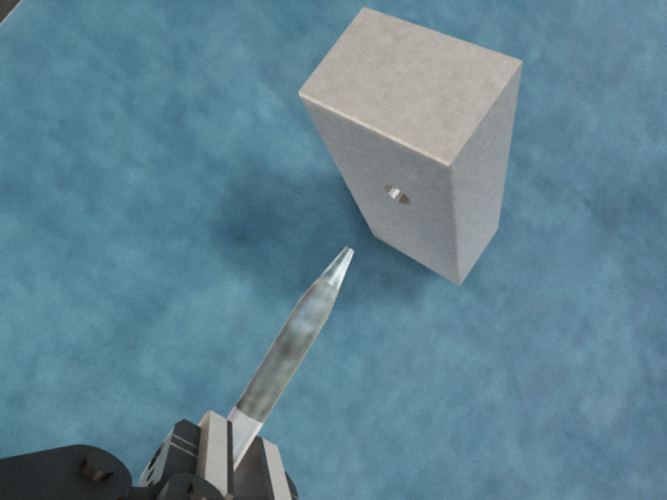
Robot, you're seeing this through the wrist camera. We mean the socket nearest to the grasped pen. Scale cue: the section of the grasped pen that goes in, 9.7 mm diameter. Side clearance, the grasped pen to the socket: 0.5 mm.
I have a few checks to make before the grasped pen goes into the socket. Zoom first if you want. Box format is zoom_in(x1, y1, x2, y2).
zoom_in(250, 90, 520, 360)
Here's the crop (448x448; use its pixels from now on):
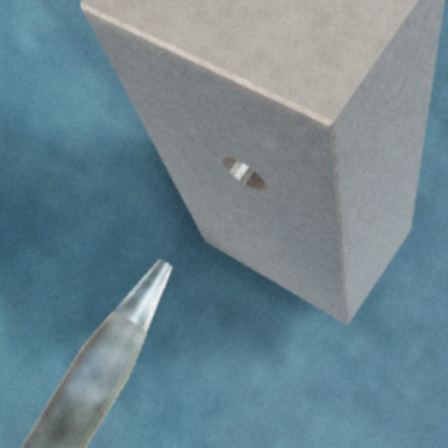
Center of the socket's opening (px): (244, 174)
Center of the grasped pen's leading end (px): (165, 263)
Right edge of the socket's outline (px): (266, 189)
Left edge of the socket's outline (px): (221, 158)
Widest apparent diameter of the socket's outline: 55 px
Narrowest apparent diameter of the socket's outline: 16 px
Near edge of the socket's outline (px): (249, 167)
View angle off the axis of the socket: 73 deg
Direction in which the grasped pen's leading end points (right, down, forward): [0.51, -0.84, 0.19]

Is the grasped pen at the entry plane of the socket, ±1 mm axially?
No
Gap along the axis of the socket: 24.6 mm
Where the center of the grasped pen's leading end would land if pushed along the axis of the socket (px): (242, 155)
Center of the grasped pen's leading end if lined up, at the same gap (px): (172, 276)

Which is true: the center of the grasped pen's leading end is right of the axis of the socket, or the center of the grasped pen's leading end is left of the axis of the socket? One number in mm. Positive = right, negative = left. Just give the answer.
-2.4

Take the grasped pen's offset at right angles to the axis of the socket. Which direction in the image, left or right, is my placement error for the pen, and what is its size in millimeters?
Left, 2.4 mm

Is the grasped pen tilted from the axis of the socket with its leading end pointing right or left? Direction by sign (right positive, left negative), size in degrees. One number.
-4

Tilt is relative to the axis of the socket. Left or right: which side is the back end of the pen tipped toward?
Right

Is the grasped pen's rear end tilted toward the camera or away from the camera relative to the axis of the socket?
Toward

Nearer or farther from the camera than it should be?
nearer

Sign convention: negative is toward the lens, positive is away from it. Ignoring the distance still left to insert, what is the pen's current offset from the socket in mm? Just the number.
-8.5
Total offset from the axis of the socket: 8.8 mm
